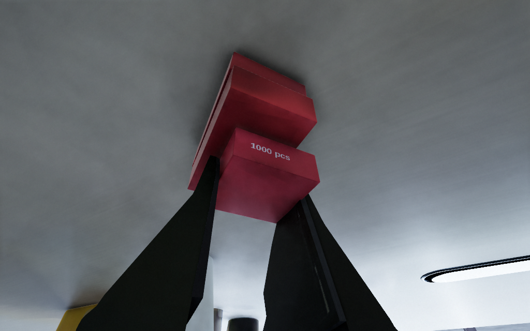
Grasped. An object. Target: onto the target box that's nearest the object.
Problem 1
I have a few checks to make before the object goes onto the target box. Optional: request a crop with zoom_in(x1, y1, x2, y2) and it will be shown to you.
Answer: zoom_in(170, 0, 460, 290)
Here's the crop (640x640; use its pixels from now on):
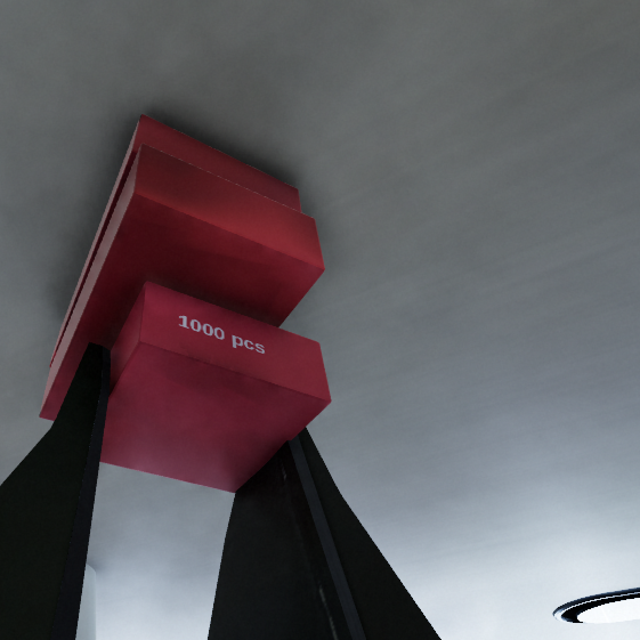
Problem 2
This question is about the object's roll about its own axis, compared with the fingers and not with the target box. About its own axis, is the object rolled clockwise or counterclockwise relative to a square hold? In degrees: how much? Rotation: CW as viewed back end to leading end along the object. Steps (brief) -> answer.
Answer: Across its leading end, its midline runs from (112,345) to (271,395)
Square in the fingers, that would run from (112,345) to (271,395)
So it's rolled about 0°
So: 0°
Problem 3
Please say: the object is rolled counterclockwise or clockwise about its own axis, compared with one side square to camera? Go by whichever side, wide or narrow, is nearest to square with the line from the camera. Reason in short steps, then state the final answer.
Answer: Across its leading end, its midline runs from (112,345) to (271,395)
Square to the camera, that would run from (109,370) to (283,372)
So it's rolled about 25° clockwise
So: clockwise
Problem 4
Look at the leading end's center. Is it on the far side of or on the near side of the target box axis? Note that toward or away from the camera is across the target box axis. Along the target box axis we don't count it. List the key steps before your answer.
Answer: Leading end at (196,371), target box at (161,354)
Gap along the axis ≈ 1.6 mm
Pushed straight on, it lands at (196,366)
Its miss has a component of 10.6 px to the far side
Scale that way ≈ 2.98 px/mm
Offset = 10.6 / 2.98 = 3.6 mm
So: far side
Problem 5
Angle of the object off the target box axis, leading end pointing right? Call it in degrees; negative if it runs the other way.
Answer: 0
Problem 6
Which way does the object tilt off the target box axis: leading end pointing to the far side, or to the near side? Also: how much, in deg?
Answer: 0°
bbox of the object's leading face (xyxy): [86, 278, 320, 438]
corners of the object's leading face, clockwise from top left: (146,278), (320,341), (232,438), (86,398)
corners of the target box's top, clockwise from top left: (134,189), (327,270), (178,453), (37,418)
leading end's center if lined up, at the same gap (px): (161,360)
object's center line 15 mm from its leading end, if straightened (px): (196,425)
